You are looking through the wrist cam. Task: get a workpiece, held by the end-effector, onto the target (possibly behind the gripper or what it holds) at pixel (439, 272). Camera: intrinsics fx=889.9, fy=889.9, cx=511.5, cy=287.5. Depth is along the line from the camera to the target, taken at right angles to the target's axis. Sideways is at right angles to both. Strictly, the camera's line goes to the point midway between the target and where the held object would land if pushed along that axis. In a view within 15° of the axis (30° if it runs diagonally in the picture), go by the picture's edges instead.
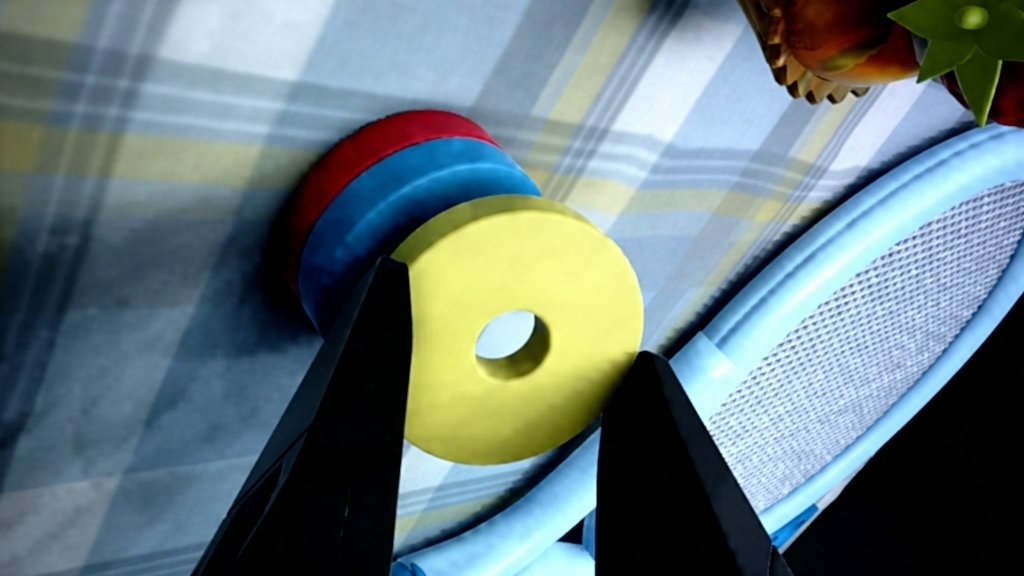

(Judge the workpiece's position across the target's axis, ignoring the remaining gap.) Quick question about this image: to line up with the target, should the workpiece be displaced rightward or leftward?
It should be displaced leftward.

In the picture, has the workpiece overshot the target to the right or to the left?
It has overshot to the right.

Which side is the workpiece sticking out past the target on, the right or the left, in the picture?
right

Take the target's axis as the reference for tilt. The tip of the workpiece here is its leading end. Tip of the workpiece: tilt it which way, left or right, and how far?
3° to the left

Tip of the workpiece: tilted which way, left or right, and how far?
3° to the right

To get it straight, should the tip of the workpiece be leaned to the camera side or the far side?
Lean it 26° to the camera side.

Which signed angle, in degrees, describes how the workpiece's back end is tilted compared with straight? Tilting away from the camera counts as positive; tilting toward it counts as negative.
-26°
